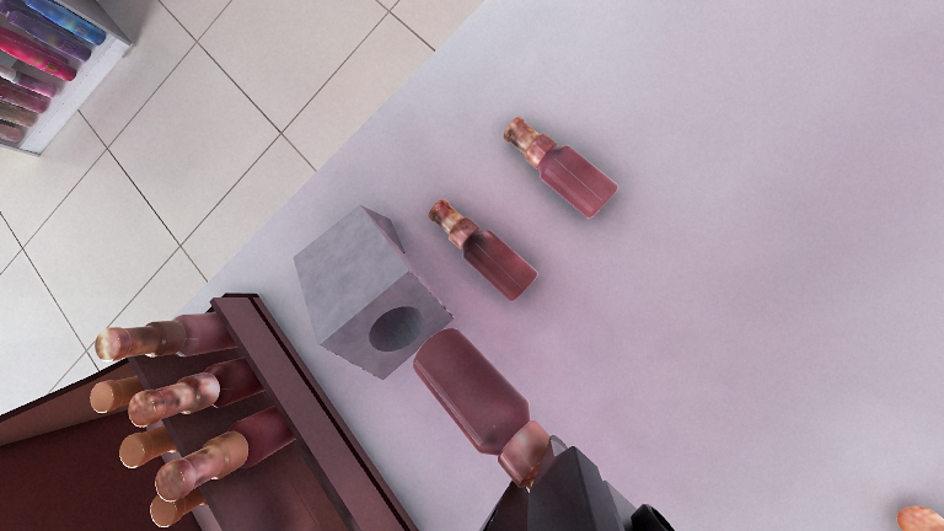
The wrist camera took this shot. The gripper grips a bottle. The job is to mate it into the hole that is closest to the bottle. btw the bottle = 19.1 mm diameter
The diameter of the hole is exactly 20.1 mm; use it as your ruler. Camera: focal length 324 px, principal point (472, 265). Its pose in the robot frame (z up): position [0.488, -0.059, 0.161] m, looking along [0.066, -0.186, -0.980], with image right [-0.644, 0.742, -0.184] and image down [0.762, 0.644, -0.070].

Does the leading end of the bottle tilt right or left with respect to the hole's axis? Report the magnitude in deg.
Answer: 7.8 degrees left
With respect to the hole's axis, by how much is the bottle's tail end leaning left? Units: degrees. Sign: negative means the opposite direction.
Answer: -7.8
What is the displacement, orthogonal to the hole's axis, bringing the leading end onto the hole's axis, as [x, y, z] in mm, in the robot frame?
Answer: [6.9, -1.5, 2.2]
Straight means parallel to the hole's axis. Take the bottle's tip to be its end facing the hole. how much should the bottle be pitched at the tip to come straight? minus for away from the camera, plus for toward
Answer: -11.5°
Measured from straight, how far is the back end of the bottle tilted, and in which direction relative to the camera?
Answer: 11.5°, away from the camera
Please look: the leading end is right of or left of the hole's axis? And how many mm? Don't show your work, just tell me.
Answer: 7.4 mm right
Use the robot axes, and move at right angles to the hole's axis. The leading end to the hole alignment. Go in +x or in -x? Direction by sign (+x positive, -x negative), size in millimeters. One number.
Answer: 6.9
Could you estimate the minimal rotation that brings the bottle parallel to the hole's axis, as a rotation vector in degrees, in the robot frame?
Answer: [14, 1, -2]
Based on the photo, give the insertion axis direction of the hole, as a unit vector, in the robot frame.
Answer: [0.00, -0.83, -0.55]
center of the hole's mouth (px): (397, 329)
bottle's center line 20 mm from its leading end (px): (476, 394)
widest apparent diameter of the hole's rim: 59 px
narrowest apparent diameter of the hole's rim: 39 px
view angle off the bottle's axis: 64.8 degrees
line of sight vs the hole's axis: 46.8 degrees
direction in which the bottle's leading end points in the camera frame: [-0.66, -0.56, 0.51]
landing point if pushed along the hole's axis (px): (415, 317)
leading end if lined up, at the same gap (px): (415, 361)
